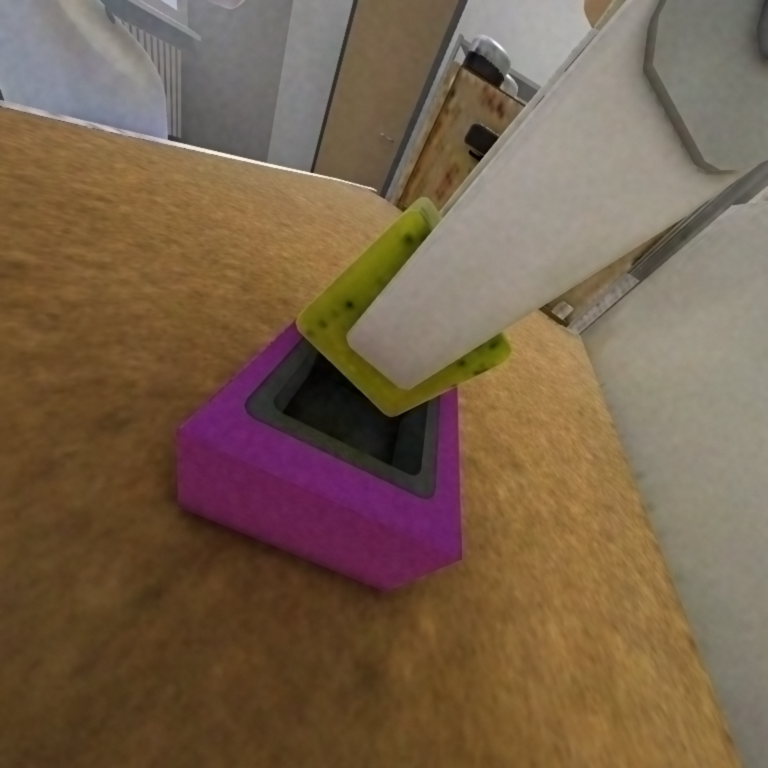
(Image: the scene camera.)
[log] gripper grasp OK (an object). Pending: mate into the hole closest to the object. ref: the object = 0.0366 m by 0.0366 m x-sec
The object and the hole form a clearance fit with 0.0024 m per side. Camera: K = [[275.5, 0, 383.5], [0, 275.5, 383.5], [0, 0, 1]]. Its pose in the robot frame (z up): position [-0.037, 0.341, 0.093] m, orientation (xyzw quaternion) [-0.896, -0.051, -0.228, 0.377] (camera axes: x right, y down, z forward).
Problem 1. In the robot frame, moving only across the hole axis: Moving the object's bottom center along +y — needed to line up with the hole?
No
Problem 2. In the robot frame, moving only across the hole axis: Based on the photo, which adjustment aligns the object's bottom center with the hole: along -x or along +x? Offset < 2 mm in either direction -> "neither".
+x
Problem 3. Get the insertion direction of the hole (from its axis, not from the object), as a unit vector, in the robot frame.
[0.00, 0.00, -1.00]
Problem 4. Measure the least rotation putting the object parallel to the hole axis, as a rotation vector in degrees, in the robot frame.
[-6, -21, 0]
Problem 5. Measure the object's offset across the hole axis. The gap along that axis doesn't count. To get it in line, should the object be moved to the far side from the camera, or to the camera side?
To the camera side, 8.3 mm.
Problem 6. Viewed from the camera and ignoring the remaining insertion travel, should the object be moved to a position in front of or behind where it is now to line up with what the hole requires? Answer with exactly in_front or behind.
in_front
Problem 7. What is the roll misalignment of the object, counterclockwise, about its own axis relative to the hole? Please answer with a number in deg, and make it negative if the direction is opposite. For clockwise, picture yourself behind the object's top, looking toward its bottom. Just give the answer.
1
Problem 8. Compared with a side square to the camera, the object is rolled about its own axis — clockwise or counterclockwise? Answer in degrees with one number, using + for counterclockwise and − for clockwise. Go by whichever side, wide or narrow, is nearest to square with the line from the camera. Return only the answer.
15
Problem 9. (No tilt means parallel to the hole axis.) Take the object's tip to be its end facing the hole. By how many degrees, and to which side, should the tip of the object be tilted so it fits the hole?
22° to the right
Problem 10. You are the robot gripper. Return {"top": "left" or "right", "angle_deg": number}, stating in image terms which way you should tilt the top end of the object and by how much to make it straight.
{"top": "left", "angle_deg": 22}
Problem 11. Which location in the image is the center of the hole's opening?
[367, 391]
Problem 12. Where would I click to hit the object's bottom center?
[360, 344]
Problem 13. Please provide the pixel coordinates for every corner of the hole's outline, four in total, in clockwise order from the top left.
[329, 327], [430, 383], [420, 479], [267, 405]
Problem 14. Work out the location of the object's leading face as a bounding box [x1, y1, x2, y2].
[288, 279, 403, 422]
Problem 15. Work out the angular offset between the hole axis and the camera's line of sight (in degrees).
49
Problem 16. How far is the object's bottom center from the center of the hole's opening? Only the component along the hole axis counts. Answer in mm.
7.7 mm
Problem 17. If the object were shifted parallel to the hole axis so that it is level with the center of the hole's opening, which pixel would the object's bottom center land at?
[350, 362]
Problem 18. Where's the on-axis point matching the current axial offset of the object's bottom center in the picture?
[378, 374]
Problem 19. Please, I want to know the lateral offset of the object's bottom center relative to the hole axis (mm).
12.3
